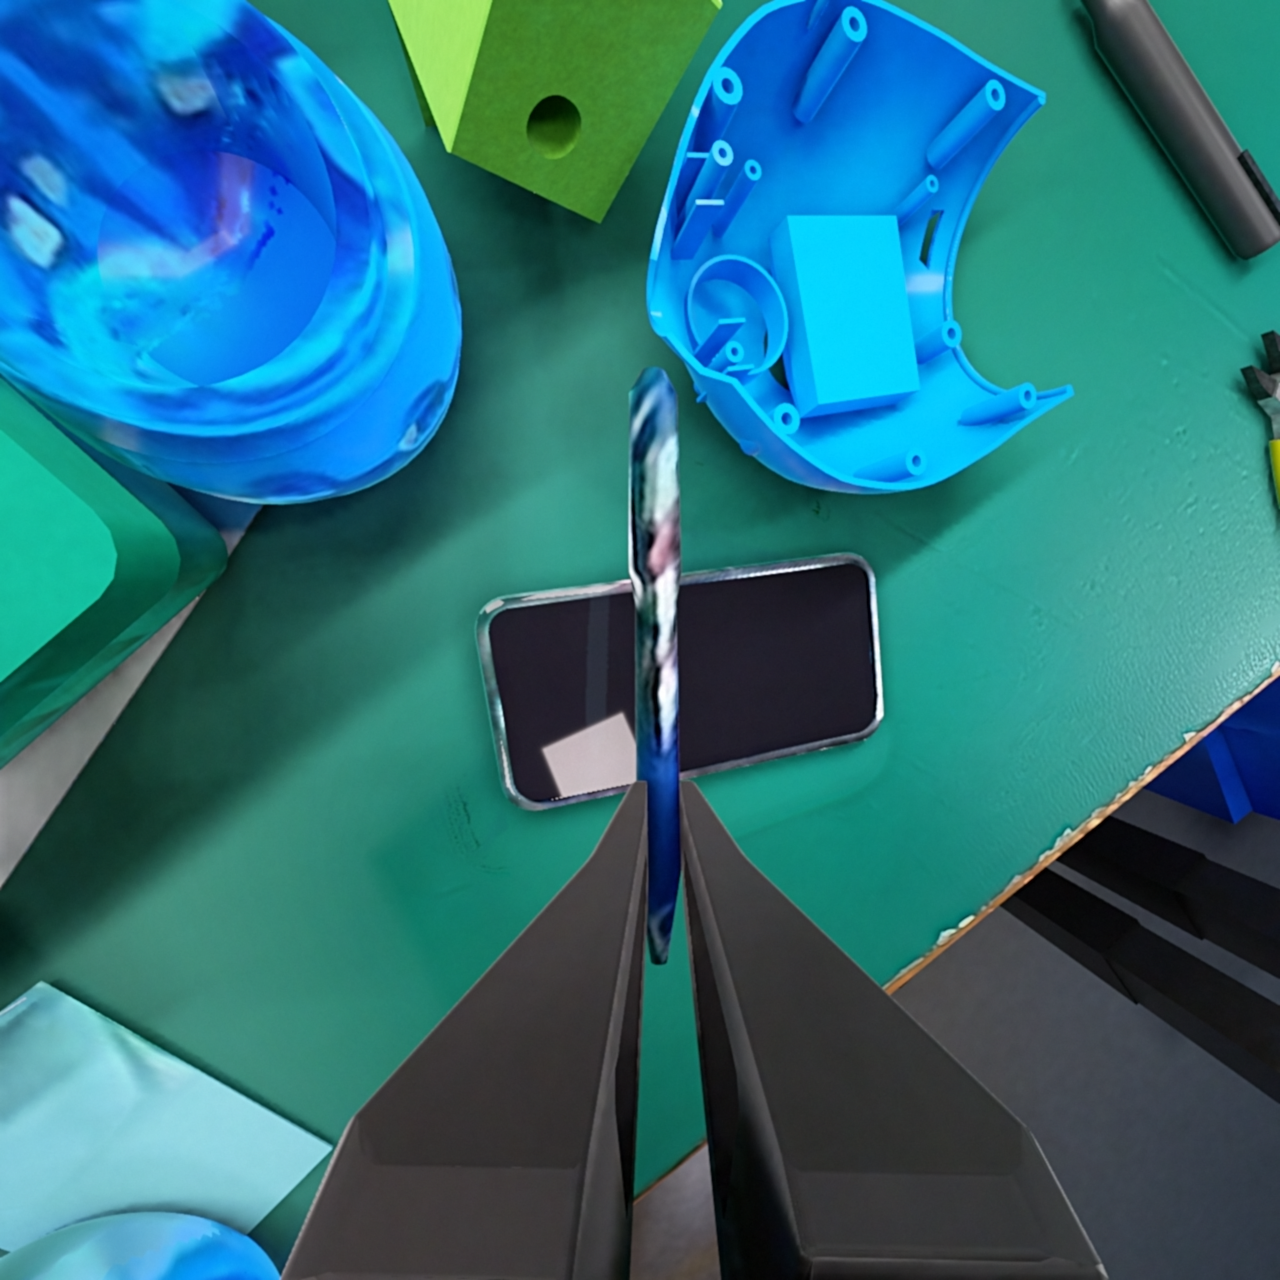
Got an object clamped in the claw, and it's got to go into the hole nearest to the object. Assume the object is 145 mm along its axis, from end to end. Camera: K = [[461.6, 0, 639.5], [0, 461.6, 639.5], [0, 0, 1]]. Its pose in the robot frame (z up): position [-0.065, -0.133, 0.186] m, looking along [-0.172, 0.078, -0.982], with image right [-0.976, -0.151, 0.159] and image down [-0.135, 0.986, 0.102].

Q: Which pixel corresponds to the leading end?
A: [653, 372]
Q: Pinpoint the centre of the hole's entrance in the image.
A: [554, 128]
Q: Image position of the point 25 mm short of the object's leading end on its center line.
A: [654, 470]
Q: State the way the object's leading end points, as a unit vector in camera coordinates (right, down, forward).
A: [-0.01, -1.00, 0.04]
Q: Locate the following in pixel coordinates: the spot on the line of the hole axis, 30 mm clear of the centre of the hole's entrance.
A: [594, 226]
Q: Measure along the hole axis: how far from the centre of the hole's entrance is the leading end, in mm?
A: 74.4 mm
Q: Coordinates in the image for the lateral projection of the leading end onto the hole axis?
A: [656, 377]
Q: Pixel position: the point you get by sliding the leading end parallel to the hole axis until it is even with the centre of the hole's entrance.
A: [549, 119]
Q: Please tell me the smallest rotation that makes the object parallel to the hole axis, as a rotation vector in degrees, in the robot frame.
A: [5, -2, 20]
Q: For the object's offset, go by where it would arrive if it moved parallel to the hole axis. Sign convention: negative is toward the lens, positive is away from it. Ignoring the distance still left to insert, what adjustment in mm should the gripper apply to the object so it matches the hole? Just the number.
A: 2.5
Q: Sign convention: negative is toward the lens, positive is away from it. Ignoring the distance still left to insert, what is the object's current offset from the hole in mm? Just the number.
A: -2.5
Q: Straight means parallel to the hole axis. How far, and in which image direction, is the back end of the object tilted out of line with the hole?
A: 20° to the left
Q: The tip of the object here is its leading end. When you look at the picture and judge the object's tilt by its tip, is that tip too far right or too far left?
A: The tip is too far right.
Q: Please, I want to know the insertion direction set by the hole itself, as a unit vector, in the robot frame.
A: [0.47, -0.86, -0.22]
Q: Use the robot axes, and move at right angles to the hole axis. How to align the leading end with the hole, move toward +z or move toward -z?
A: -z
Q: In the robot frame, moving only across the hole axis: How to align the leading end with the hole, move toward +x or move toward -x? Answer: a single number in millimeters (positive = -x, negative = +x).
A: 1.2
